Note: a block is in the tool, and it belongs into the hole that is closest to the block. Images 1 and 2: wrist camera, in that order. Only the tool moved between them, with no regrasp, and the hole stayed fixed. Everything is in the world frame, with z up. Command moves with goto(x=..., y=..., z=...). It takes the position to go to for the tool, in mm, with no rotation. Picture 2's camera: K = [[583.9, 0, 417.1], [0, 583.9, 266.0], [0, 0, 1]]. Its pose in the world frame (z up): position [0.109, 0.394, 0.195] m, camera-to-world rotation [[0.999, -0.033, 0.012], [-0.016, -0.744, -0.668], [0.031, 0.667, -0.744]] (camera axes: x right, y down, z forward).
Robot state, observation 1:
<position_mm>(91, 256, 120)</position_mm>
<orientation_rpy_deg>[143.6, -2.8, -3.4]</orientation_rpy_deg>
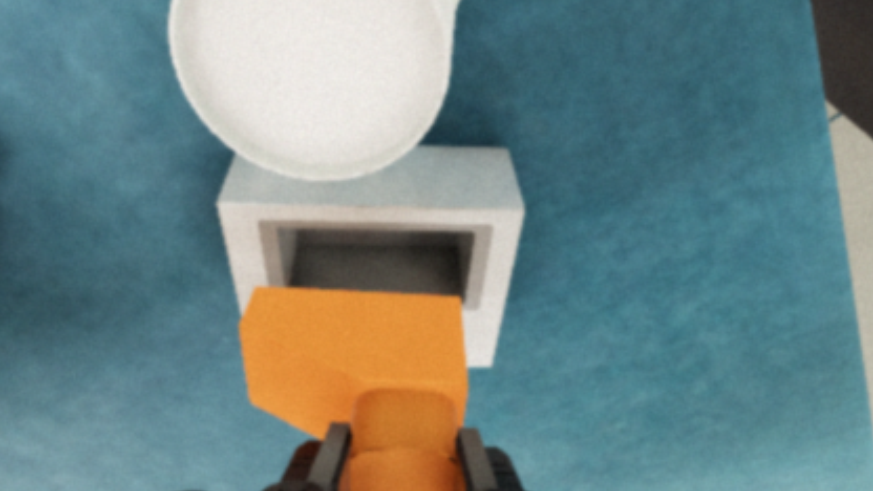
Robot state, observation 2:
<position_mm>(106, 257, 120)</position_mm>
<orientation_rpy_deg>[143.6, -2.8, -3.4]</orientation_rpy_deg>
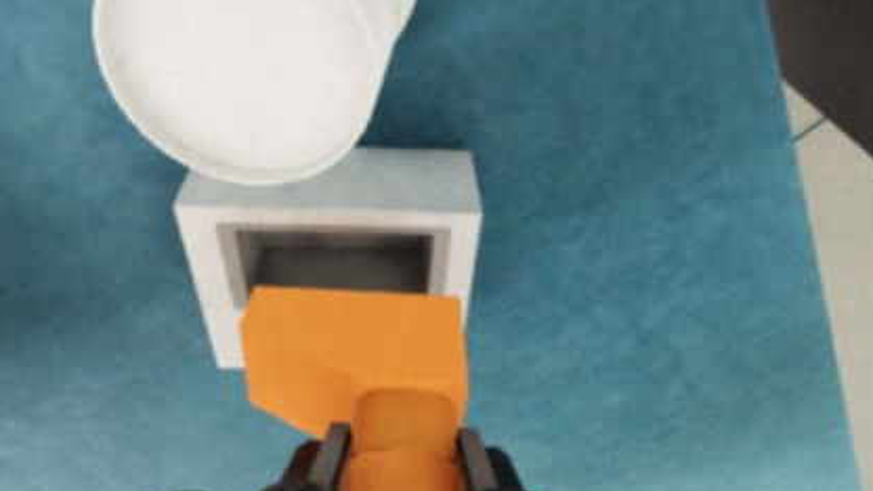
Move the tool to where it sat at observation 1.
goto(x=91, y=256, z=120)
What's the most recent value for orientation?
[143.6, -2.8, -3.4]
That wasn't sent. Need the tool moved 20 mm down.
goto(x=106, y=257, z=100)
